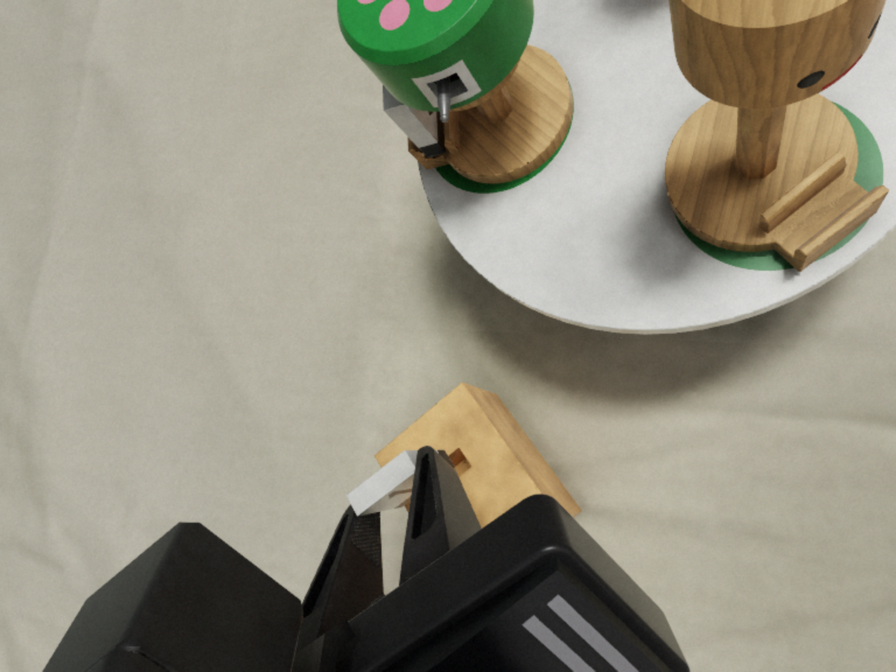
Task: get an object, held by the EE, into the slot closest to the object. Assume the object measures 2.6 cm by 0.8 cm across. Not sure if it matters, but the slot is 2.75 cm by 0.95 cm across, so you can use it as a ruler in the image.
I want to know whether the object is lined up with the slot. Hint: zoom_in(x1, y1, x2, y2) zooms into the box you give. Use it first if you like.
zoom_in(340, 390, 520, 570)
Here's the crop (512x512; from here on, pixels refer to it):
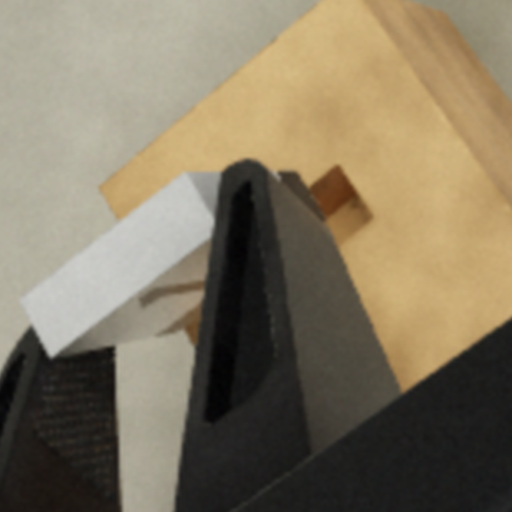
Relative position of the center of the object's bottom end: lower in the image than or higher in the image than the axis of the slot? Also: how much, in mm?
0 mm
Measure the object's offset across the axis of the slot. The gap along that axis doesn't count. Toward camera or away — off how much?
4 mm toward the camera.
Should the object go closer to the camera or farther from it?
Farther
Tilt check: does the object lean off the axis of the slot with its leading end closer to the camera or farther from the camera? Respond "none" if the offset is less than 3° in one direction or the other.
none
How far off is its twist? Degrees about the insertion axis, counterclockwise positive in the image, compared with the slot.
-2
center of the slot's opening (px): (284, 248)
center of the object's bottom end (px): (241, 250)
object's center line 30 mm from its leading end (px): (136, 263)
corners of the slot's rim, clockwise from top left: (197, 277), (338, 163), (374, 217), (231, 332)
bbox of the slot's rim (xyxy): [197, 163, 374, 332]
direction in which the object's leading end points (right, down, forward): [0.37, 0.16, 0.91]
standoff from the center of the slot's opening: 22 mm
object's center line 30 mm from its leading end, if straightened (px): (131, 252)
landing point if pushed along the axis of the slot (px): (307, 249)
